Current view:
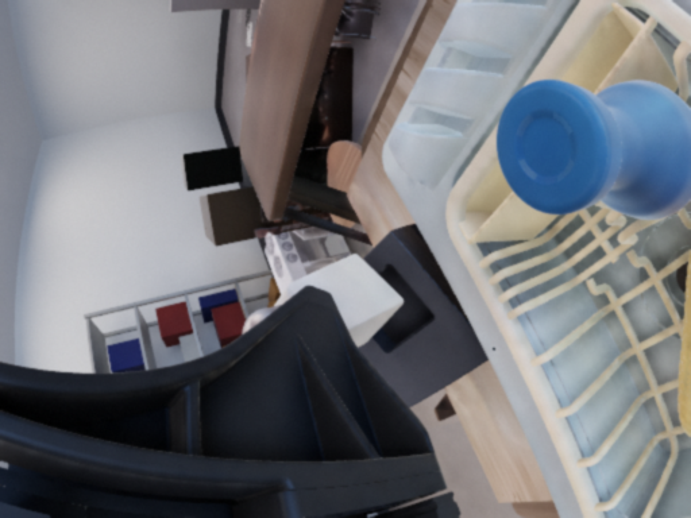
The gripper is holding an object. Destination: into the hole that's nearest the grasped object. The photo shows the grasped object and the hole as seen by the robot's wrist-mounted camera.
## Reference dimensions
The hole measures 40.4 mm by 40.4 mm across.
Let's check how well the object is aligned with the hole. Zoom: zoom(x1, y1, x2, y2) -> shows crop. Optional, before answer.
zoom(260, 160, 490, 390)
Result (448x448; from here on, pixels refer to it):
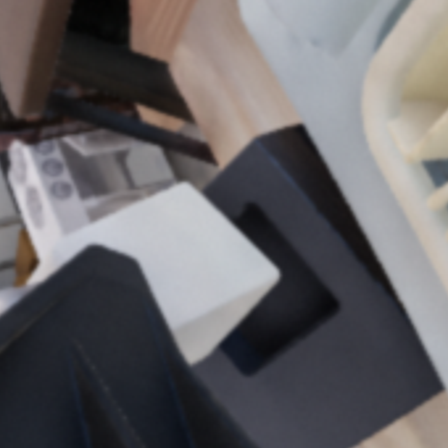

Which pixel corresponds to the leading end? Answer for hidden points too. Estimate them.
(195, 271)

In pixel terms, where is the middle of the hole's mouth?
(249, 293)

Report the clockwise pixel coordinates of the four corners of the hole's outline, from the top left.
(163, 279), (250, 197), (344, 307), (246, 380)

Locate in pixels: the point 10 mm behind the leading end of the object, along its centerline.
(177, 280)

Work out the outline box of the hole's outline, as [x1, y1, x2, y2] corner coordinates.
[163, 197, 344, 380]

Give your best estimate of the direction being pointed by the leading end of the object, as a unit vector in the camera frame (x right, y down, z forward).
[0.50, -0.14, 0.86]

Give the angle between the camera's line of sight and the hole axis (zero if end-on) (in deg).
30

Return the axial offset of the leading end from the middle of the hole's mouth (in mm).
18.6

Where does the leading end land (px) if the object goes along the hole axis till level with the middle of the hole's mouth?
(224, 253)

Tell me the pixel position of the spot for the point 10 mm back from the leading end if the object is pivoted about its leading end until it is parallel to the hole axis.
(177, 282)

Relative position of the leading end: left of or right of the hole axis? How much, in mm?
8.3 mm left

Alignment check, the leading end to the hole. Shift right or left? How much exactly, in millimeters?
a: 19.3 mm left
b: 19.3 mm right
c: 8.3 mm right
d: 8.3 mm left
c

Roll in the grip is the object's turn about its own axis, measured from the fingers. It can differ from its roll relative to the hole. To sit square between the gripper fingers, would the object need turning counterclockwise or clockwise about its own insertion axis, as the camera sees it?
Clockwise

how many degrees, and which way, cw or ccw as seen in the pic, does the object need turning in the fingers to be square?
7° cw

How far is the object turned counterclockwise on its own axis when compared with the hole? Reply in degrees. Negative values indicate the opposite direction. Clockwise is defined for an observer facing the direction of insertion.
7

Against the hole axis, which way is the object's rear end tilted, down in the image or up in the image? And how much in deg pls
3 degrees up

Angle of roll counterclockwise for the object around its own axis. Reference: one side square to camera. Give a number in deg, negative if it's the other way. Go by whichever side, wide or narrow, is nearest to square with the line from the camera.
19

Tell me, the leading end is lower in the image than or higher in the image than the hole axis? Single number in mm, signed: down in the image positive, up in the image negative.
-11.1

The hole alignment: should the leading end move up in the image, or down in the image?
Down
